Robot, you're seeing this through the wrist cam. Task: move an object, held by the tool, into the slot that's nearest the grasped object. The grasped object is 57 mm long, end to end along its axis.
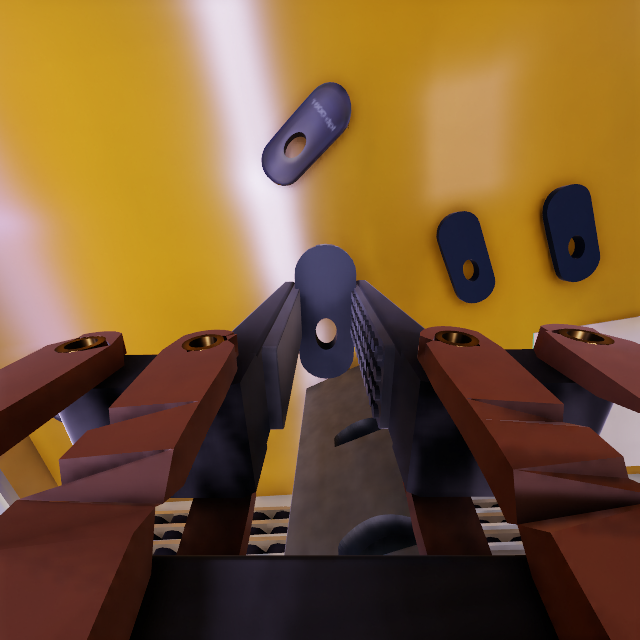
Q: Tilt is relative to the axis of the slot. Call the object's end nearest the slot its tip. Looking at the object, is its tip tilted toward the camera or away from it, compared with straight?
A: away
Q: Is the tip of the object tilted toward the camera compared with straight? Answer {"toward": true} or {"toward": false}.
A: {"toward": false}
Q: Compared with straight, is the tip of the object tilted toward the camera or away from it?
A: The tip is tilted 10° away from the camera.
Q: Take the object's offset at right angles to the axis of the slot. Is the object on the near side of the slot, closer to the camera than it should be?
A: Yes
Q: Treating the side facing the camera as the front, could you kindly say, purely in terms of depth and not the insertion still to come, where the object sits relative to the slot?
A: In front of it
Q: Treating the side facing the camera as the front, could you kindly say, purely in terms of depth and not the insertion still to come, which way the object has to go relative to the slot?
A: Toward the back
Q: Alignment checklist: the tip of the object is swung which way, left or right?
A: left
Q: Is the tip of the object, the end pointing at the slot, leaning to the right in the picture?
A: No
